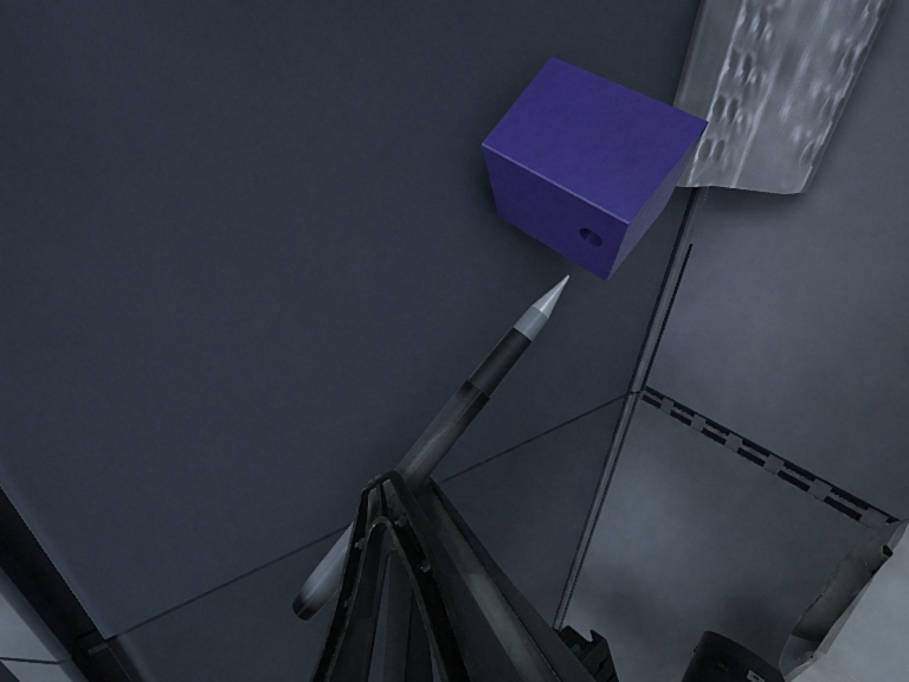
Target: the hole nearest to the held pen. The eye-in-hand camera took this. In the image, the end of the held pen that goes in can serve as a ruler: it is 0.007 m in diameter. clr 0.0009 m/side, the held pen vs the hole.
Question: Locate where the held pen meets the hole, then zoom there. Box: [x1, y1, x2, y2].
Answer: [500, 190, 680, 370]
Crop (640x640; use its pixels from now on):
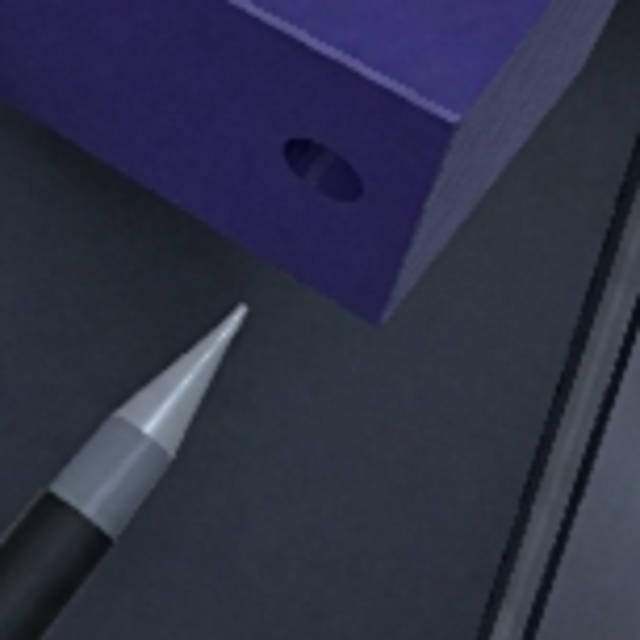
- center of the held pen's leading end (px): (244, 307)
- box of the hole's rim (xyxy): [282, 138, 364, 202]
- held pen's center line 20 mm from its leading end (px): (106, 481)
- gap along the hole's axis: 17.2 mm
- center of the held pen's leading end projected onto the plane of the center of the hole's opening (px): (360, 158)
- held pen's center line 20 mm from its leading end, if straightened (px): (108, 481)
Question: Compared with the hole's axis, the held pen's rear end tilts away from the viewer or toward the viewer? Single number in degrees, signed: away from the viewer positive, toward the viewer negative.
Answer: +2
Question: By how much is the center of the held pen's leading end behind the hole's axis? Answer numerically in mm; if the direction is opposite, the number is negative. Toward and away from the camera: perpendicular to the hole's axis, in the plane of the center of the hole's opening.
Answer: -6.4
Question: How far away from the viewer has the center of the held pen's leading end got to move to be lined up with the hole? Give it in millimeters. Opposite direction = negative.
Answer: +6.4
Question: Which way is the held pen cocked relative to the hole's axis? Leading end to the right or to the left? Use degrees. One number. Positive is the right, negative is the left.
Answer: 0
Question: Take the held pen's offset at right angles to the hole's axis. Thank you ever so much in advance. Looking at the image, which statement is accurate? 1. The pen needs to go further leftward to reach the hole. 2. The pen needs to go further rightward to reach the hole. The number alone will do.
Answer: 1
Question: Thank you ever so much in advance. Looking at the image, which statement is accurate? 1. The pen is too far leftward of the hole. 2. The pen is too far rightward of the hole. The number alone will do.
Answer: 2
